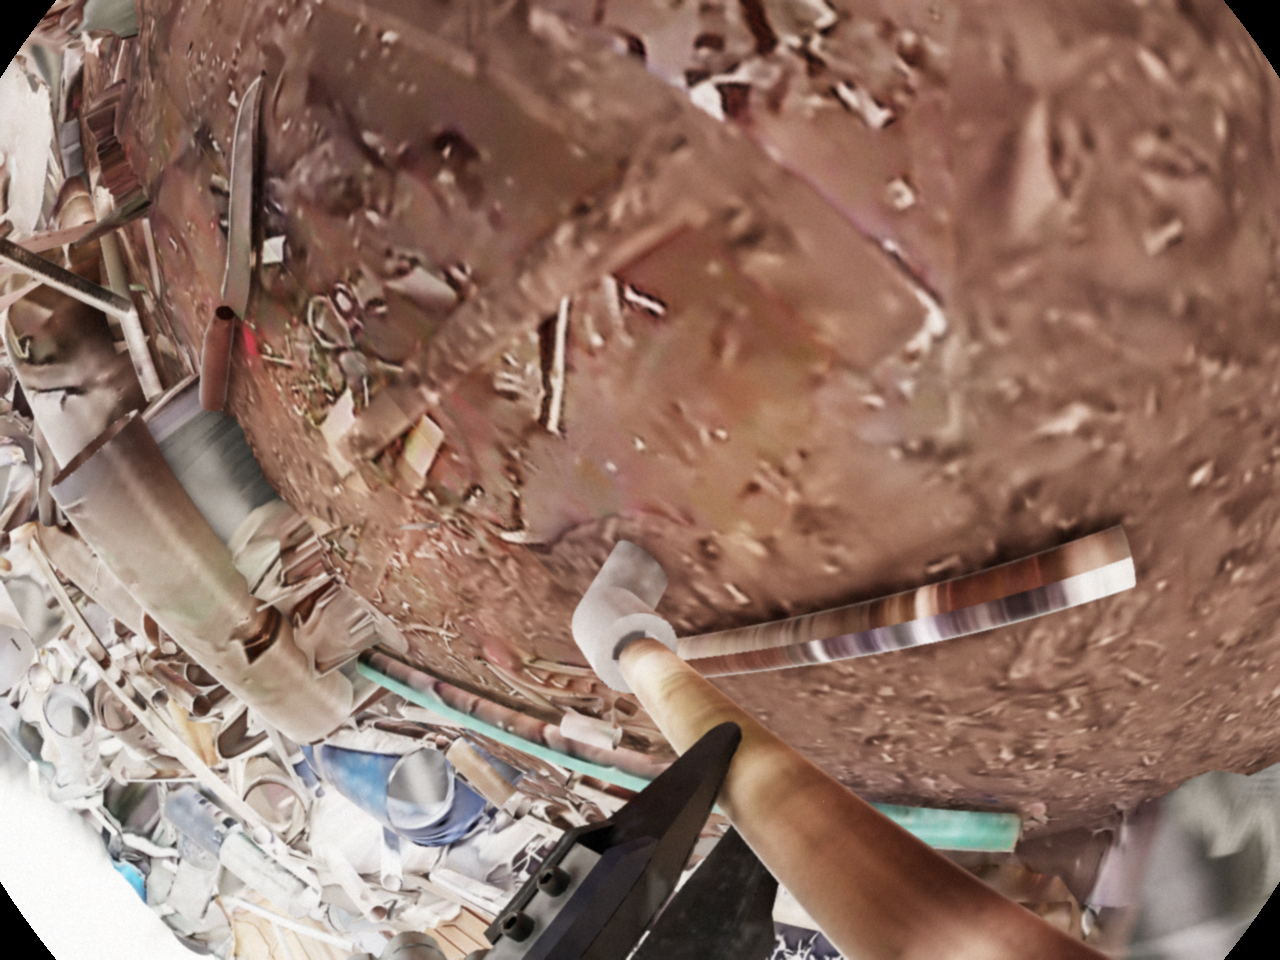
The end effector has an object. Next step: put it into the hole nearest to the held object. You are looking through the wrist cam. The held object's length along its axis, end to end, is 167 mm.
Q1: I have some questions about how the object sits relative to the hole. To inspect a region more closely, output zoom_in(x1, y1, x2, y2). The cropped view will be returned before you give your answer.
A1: zoom_in(570, 560, 760, 750)
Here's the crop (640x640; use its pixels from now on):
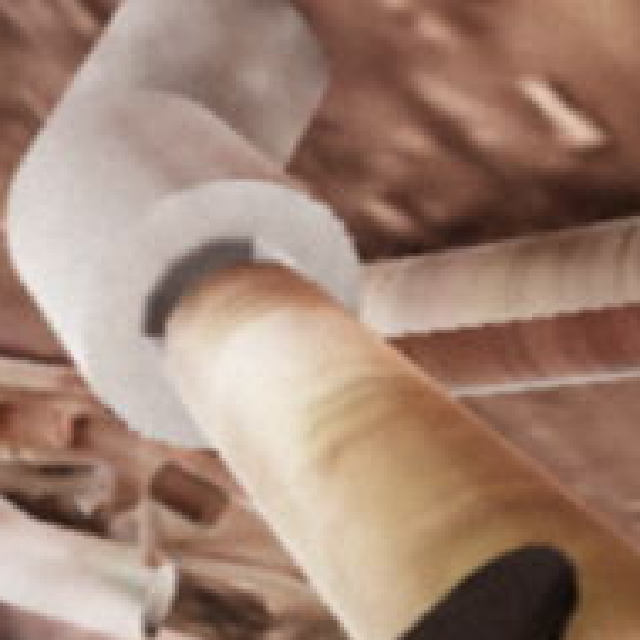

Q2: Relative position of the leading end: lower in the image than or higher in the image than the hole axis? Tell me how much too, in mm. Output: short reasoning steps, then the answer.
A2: Leading end at (250, 343), hole at (226, 317)
Gap along the axis ≈ 11.3 mm
Pushed straight in, it lands at (214, 304)
Its miss has a component of 15.3 px up in the image
Scale that way ≈ 8.3 px/mm
Offset = 15.3 / 8.3 = 1.8 mm
Answer: higher, 1.8 mm

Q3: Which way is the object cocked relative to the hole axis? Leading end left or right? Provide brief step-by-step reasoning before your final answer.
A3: Leading end at (250, 343)
50 mm back along its center line: (408, 513)
If it were straight, that would be at (470, 577)
The difference has a component of 63.3 px left
At about 11.88 px/mm, that's 63.3 / 11.88 = 5.3 mm
Its tail end leans asin(5.3 / 50) = 6° that way, so its leading end points right
Answer: right

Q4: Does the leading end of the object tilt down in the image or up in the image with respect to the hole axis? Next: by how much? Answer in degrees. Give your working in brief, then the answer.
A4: Leading end at (250, 343)
50 mm back along its center line: (408, 513)
If it were straight, that would be at (470, 577)
The difference has a component of 73.5 px up in the image
At about 10.72 px/mm, that's 73.5 / 10.72 = 6.9 mm
Its tail end leans asin(6.9 / 50) = 8° that way, so its leading end points down in the image
Answer: down, 8°

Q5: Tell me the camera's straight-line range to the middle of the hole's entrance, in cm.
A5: 19.5 cm

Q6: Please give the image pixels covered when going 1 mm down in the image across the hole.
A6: 8.3
